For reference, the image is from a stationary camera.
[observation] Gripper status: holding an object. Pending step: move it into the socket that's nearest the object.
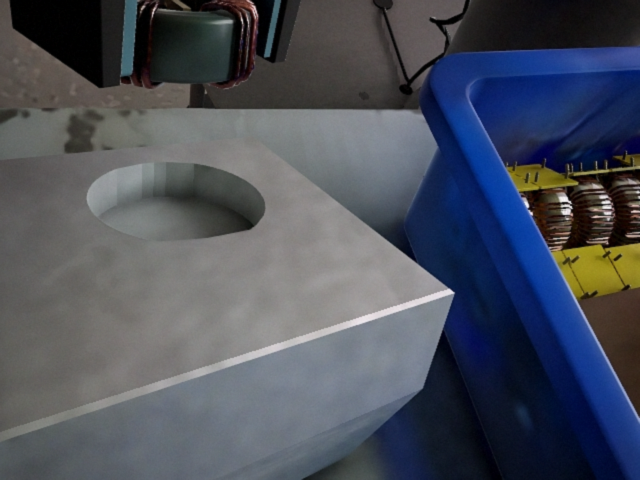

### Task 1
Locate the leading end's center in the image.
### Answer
[168, 70]
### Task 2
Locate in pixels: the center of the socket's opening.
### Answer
[179, 197]
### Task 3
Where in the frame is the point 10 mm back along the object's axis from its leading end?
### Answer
[169, 24]
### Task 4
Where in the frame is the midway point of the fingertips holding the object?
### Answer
[160, 41]
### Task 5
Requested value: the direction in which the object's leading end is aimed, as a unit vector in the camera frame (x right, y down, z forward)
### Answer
[-0.15, 0.86, 0.50]
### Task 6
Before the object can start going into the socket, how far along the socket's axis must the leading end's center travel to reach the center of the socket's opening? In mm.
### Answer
29 mm
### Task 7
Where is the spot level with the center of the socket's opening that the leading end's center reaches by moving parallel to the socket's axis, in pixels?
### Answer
[164, 189]
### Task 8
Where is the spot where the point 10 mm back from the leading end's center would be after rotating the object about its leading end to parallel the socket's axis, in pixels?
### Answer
[170, 24]
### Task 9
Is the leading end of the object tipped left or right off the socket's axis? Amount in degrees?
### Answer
Right, 0.7°
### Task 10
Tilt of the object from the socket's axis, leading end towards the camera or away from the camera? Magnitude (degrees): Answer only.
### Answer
Towards, 0.4°
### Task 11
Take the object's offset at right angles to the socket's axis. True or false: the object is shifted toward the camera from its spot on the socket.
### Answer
False
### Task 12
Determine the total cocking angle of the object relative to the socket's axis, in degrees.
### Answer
0.8°
